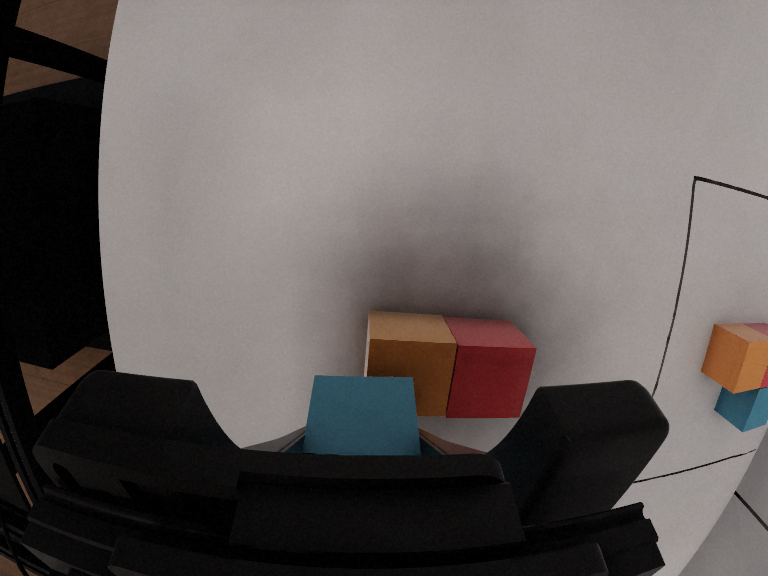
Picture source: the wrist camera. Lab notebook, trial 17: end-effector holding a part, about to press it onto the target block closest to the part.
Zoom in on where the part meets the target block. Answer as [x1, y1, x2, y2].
[240, 240, 550, 550]
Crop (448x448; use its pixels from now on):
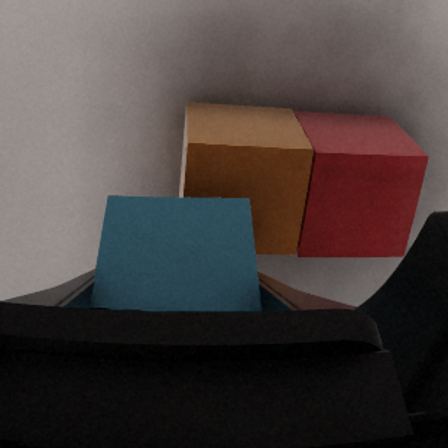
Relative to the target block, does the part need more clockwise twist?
Yes.
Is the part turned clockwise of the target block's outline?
No.
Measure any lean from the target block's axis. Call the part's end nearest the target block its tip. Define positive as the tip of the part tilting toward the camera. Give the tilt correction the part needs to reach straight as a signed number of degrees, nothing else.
-14.1
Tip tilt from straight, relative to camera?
14.1° toward the camera.
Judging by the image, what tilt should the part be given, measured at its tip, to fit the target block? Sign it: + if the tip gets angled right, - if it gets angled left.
-2.5°
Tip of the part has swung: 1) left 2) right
2
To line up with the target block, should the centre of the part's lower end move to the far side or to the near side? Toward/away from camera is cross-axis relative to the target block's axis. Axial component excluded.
Near side
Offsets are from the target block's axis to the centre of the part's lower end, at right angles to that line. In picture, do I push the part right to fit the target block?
Yes
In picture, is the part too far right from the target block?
No
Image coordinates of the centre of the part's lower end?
[178, 245]
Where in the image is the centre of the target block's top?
[244, 202]
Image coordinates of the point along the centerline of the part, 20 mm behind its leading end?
[177, 296]
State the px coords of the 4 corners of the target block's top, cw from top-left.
[186, 141], [315, 149], [296, 256], [177, 251]
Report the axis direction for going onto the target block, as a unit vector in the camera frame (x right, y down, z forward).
[-0.04, -0.26, 0.96]
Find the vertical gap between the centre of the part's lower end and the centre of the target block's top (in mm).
15.3 mm
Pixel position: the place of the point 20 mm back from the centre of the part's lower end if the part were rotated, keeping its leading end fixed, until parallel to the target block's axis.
[178, 284]
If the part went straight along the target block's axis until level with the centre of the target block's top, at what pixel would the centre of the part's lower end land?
[178, 219]
